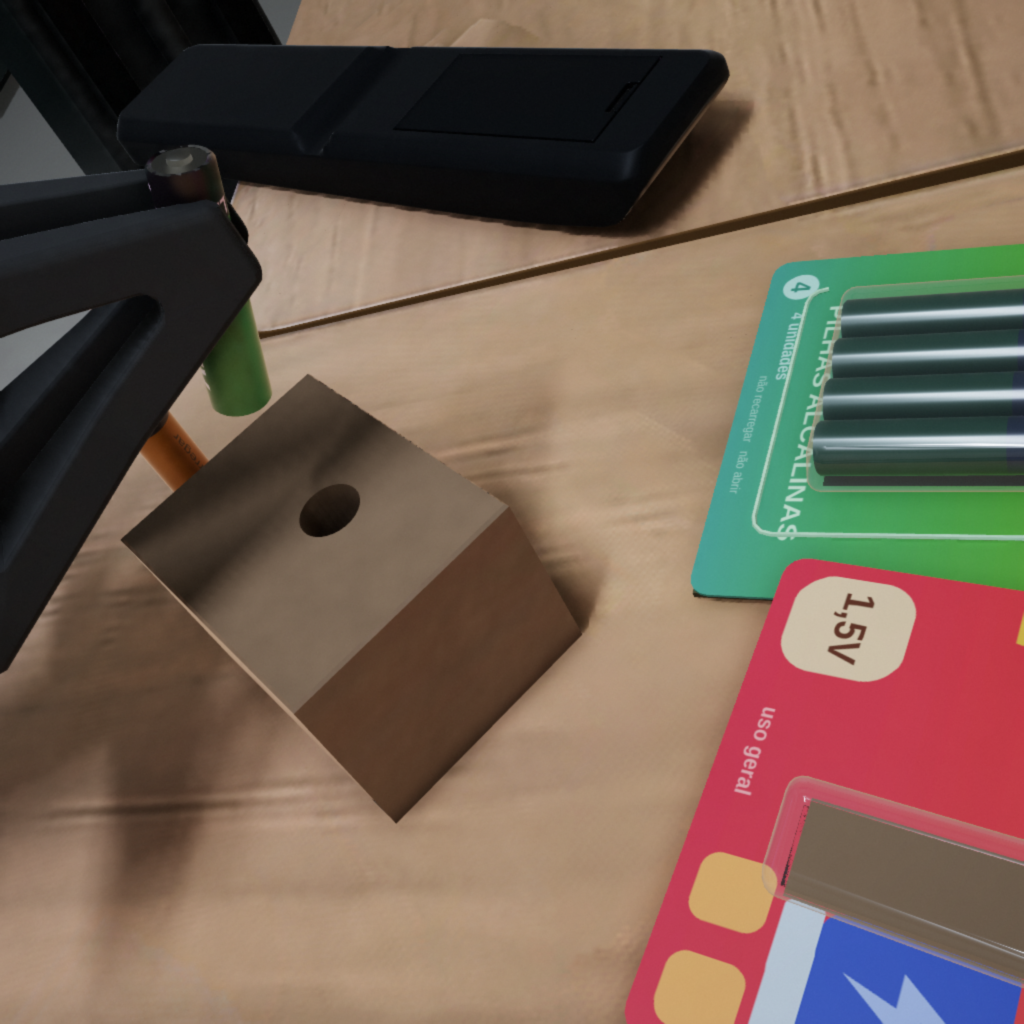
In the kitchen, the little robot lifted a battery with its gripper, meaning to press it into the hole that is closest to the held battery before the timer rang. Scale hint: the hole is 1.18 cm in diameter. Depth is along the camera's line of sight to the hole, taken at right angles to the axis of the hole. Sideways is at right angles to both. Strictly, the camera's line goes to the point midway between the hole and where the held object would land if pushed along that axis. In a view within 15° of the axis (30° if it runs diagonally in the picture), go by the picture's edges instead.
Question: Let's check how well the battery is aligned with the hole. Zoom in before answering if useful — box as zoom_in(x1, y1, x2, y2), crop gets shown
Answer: zoom_in(80, 340, 450, 710)
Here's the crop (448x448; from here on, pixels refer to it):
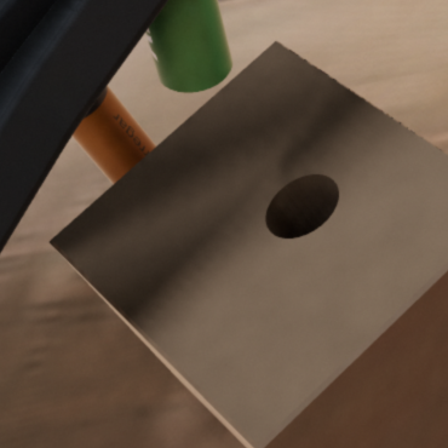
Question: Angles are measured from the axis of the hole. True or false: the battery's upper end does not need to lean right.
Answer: true
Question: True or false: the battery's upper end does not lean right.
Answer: false
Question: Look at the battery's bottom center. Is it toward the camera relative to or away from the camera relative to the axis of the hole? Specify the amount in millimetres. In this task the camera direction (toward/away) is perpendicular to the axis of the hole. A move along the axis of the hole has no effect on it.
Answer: Away, 6.5 mm
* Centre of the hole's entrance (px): [302, 206]
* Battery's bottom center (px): [196, 71]
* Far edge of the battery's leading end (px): [183, 53]
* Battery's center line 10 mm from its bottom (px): [180, 12]
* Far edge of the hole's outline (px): [286, 184]
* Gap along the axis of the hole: 25.3 mm
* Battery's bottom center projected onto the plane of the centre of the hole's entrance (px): [280, 185]
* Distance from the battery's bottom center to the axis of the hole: 6.6 mm
